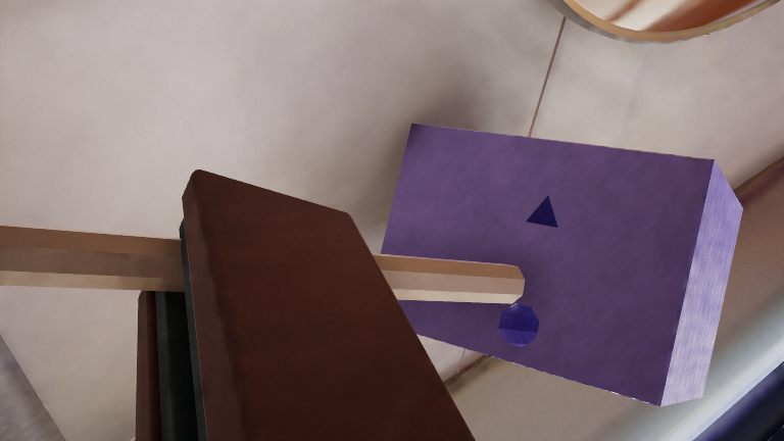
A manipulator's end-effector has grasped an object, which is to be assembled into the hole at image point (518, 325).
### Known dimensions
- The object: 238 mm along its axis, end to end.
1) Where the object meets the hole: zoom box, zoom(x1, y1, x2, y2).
zoom(370, 131, 680, 441)
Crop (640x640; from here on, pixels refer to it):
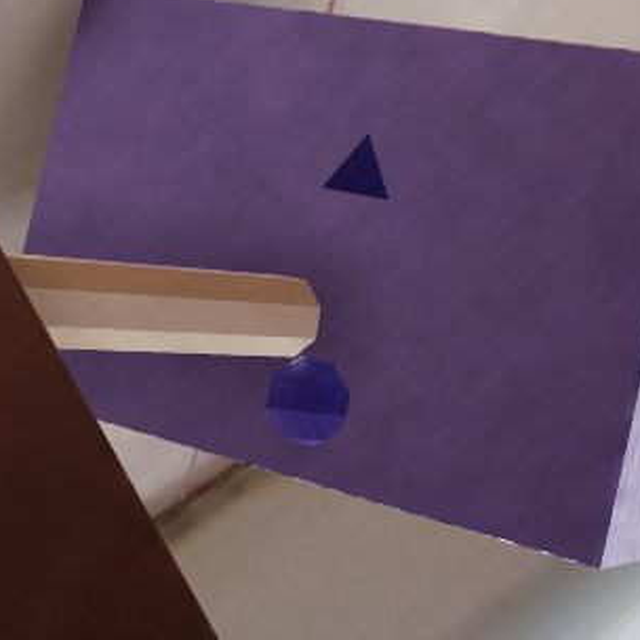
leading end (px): (287, 315)
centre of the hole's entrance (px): (307, 400)
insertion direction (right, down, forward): [0.50, 0.17, 0.85]
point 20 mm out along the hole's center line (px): (225, 390)
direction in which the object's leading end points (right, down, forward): [0.74, 0.09, 0.67]
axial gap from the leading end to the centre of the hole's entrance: 28 mm
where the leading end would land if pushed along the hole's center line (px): (393, 342)
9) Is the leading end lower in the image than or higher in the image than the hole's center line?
higher
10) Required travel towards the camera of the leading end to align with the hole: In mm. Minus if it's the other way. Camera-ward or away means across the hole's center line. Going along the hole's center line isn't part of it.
-8
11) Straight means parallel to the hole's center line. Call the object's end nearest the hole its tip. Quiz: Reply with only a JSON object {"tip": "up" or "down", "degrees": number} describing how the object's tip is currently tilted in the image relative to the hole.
{"tip": "up", "degrees": 6}
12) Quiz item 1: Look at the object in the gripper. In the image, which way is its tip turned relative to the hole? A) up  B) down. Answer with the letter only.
A
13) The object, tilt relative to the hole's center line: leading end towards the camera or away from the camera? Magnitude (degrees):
16° towards
